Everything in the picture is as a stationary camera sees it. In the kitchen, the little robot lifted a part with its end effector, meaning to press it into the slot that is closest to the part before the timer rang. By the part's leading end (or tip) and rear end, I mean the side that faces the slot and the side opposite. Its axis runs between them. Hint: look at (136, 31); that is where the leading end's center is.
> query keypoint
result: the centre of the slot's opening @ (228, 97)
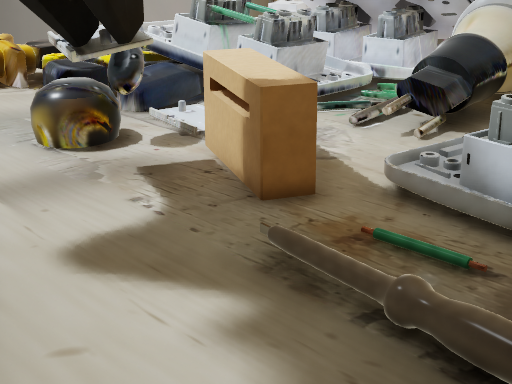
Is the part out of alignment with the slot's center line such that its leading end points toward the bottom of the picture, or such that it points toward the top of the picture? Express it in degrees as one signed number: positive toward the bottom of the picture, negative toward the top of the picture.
-9
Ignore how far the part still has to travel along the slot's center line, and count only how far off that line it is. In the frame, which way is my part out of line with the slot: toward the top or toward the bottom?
top
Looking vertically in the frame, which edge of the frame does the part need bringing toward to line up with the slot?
The bottom edge
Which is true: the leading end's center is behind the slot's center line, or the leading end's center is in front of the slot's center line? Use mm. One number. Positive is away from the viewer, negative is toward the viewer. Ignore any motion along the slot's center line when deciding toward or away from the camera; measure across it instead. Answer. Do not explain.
6
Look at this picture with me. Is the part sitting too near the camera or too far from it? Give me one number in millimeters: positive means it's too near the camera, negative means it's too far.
-6 mm
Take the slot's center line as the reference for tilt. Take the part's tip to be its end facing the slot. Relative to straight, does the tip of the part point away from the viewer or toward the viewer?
away
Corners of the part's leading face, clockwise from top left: (120, 20), (153, 37), (154, 43), (121, 25)
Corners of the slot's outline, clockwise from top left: (209, 76), (249, 104), (249, 121), (210, 91)
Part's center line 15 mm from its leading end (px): (93, 40)
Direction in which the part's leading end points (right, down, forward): [0.91, -0.27, 0.31]
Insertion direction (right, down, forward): [0.95, -0.11, 0.30]
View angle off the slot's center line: 74°
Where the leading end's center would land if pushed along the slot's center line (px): (218, 26)
